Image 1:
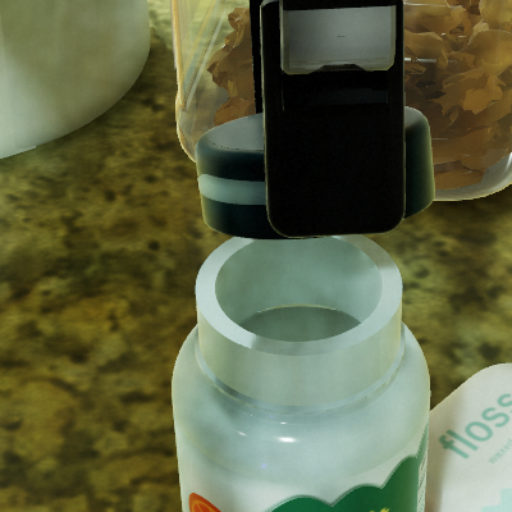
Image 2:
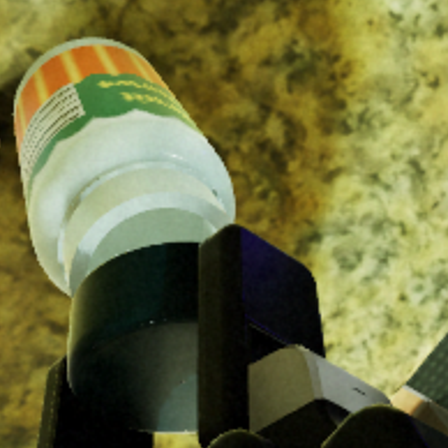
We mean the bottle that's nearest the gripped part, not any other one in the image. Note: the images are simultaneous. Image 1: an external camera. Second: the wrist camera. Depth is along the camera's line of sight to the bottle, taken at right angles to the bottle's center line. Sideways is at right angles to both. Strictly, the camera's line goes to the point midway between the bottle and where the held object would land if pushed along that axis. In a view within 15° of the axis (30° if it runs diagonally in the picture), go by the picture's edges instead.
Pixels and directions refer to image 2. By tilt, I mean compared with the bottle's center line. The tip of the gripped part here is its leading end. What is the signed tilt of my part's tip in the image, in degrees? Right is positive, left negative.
17°
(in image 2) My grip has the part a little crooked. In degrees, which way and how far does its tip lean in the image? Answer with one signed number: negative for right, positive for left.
-17°
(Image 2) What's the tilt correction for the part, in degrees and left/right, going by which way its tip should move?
17° left
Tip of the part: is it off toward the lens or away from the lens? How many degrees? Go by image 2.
Toward the lens, 16°
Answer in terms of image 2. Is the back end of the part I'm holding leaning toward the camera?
No.
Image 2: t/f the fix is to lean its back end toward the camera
true
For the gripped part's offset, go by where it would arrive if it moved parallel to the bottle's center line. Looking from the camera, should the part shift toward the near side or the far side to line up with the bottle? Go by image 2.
Far side
